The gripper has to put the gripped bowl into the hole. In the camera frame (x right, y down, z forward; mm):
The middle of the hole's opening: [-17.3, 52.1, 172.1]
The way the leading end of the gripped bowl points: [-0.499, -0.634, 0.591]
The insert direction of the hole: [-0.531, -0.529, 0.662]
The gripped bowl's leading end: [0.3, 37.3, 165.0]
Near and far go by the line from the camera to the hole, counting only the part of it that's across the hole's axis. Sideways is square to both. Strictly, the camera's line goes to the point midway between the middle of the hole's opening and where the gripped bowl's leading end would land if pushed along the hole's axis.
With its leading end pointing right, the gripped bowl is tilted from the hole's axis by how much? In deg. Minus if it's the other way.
4
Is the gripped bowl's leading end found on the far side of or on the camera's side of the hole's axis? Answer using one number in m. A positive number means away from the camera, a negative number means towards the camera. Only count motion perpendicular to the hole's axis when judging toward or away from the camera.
-0.010
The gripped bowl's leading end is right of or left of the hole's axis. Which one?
right
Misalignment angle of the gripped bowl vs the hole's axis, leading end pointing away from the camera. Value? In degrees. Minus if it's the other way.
-6
